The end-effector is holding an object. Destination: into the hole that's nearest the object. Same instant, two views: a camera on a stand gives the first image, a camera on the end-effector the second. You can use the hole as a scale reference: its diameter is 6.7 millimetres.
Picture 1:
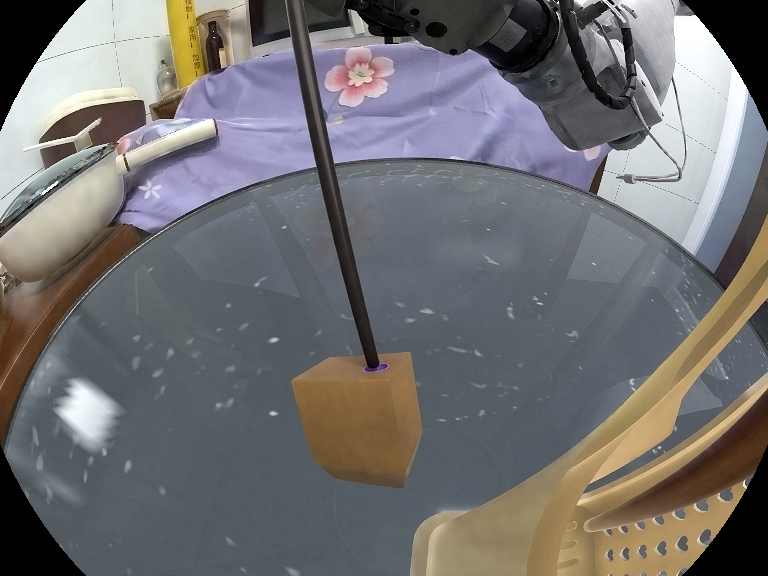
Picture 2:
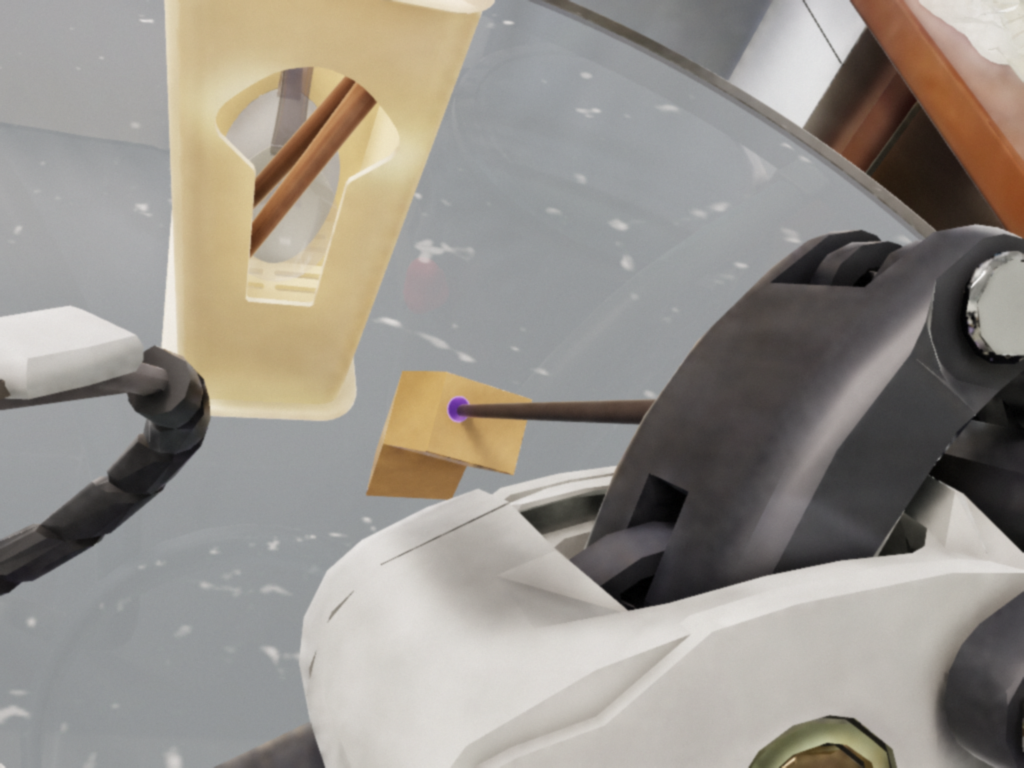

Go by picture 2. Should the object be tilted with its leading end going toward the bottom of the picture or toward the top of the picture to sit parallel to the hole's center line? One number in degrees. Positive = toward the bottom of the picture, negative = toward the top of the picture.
-3
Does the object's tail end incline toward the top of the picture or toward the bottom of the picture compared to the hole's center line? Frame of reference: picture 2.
Up
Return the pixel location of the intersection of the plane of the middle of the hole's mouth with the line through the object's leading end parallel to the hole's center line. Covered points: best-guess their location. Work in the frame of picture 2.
(460, 410)
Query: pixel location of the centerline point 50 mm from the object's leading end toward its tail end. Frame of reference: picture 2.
(571, 411)
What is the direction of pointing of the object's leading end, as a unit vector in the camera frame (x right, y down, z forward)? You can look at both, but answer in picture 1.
[0.24, 0.97, 0.07]
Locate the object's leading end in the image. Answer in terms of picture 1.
(374, 367)
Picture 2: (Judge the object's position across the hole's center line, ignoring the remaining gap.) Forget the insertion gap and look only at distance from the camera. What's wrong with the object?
Too far from the camera.
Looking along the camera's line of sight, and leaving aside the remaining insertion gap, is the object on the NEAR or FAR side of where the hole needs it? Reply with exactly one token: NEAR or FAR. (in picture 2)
FAR
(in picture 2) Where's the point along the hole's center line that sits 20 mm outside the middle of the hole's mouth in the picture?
(494, 412)
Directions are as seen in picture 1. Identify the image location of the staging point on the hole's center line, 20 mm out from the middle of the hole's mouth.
(363, 297)
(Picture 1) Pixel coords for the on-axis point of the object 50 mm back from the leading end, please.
(331, 193)
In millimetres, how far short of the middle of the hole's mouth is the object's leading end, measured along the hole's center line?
0 mm
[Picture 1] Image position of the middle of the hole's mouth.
(376, 367)
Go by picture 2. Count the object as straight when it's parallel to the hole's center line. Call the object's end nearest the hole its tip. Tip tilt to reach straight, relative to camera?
4° away from the camera.
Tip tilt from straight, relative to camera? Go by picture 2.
4° toward the camera.
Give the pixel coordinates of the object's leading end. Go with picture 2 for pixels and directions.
(460, 410)
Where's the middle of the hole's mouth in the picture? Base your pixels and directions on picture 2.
(458, 409)
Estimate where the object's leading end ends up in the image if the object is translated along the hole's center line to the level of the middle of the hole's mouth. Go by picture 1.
(374, 367)
